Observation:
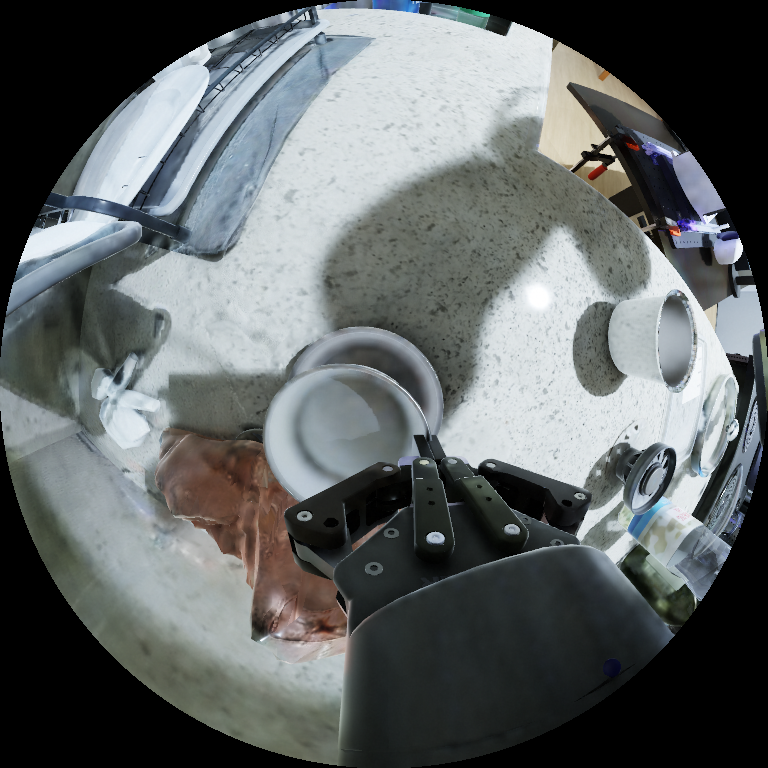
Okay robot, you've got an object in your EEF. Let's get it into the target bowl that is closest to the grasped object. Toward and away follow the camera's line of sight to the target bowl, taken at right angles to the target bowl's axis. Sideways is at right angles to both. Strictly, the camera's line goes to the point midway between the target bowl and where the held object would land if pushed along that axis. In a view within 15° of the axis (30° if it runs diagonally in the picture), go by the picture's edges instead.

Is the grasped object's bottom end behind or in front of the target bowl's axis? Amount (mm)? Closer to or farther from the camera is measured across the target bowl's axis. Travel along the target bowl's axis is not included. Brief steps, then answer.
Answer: Leading end at (352, 428), target bowl at (361, 410)
Gap along the axis ≈ 12.9 mm
Pushed straight in, it lands at (354, 423)
Its miss has a component of 14.2 px away from the viewer
Scale that way ≈ 1.16 px/mm
Offset = 14.2 / 1.16 = 12.2 mm
Final answer: behind, 12.2 mm

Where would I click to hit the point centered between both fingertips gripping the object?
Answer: (423, 448)

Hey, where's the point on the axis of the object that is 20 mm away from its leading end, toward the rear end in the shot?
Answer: (348, 438)

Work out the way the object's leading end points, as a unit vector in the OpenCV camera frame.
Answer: [0.03, -0.20, 0.98]
